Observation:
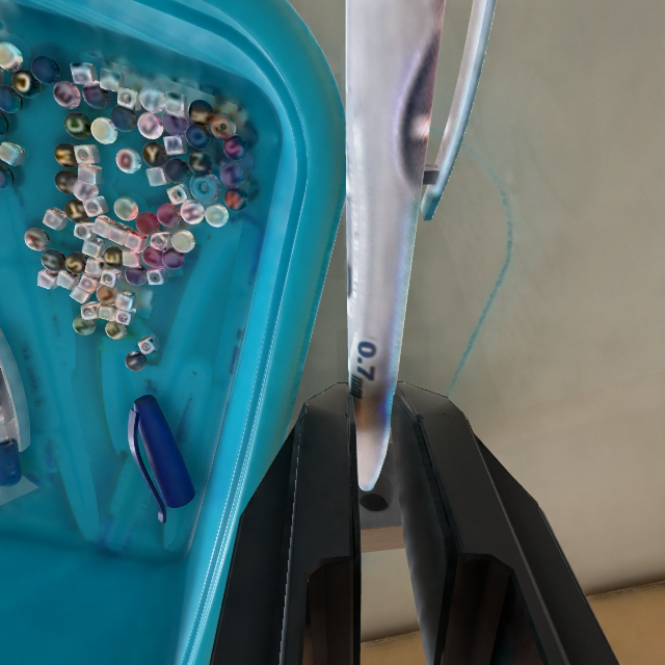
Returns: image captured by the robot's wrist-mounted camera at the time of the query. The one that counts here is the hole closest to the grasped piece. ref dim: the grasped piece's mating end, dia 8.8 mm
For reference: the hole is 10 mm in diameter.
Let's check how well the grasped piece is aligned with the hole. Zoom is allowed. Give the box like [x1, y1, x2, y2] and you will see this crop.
[300, 420, 420, 540]
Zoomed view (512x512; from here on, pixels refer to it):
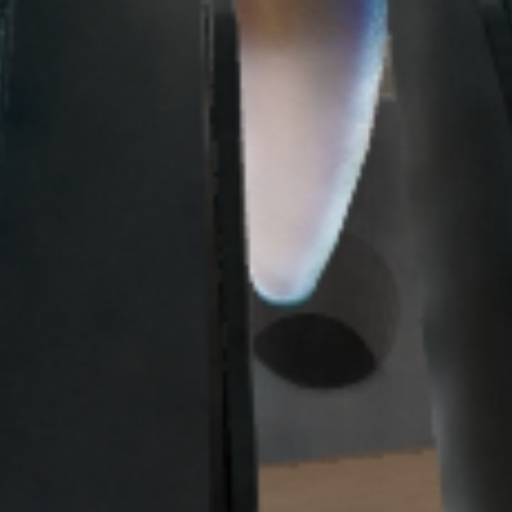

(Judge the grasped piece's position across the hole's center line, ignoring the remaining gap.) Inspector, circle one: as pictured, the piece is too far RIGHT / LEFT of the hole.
Left

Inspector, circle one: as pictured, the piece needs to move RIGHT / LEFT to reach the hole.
Right

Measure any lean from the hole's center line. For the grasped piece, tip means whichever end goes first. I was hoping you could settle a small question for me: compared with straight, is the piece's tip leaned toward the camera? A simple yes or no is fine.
Yes

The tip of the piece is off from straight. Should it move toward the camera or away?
away
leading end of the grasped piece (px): (283, 282)
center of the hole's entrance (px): (319, 306)
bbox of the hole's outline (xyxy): [238, 226, 401, 389]
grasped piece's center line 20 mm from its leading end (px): (296, 89)
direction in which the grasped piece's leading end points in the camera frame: [0.01, 0.74, 0.68]
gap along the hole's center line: 3.9 mm
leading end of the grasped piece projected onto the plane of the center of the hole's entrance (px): (282, 300)
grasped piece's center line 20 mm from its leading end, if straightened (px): (291, 169)
